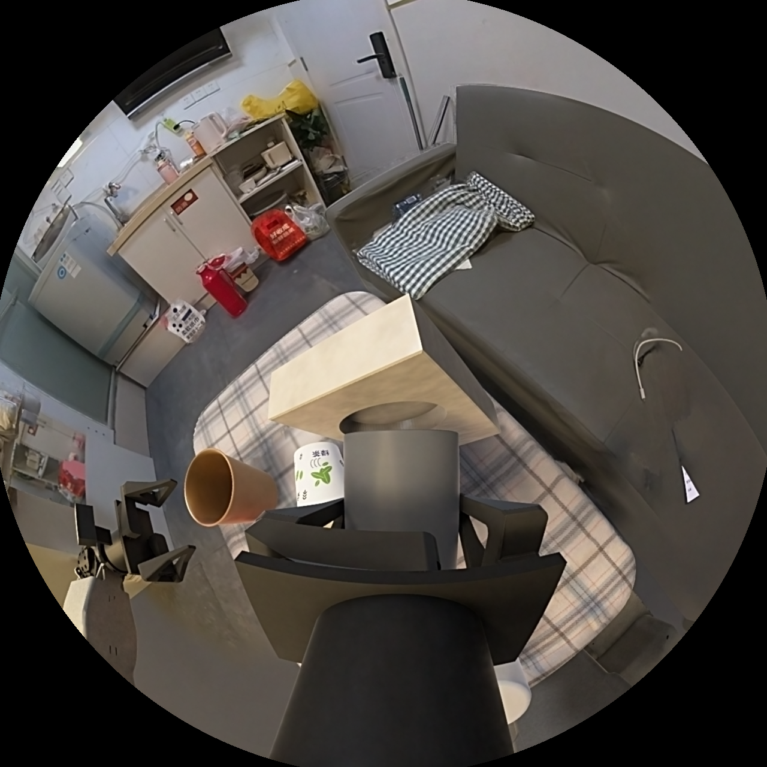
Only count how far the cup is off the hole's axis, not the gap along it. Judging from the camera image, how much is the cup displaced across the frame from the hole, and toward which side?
3.9 mm toward the right
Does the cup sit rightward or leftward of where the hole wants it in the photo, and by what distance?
Rightward, 3.9 mm
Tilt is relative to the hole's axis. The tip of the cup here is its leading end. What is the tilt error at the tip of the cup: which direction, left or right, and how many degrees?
Right, 7°
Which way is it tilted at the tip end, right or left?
right
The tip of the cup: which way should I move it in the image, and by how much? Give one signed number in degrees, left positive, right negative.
7°
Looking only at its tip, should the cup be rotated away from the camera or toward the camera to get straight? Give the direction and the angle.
Away from the camera, 11°
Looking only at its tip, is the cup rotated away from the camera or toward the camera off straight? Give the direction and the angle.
Toward the camera, 11°
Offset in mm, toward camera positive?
7.9 mm
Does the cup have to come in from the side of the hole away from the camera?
No
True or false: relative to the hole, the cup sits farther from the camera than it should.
False
